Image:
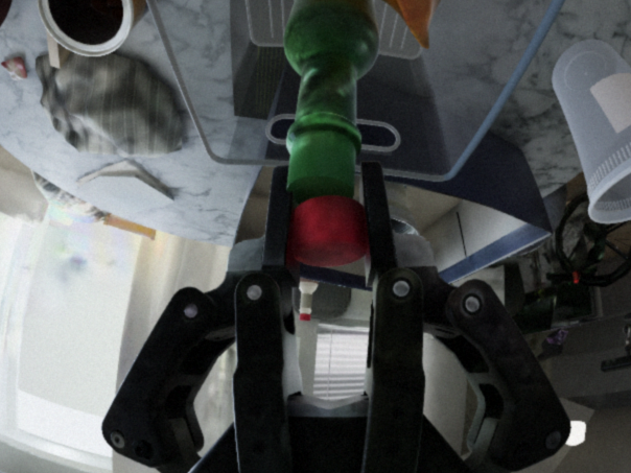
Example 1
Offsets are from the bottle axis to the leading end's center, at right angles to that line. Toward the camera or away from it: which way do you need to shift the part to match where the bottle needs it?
Toward
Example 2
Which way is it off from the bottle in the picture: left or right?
Right
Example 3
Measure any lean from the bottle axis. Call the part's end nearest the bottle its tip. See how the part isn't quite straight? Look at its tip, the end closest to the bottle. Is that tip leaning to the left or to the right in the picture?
Left
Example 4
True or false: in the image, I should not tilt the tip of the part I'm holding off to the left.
True
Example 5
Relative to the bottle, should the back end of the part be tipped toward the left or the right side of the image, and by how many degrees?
Toward the left side, 5 degrees
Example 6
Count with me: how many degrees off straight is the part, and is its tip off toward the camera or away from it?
6 degrees, away from the camera.
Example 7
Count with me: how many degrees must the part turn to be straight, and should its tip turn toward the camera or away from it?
6 degrees, toward the camera.
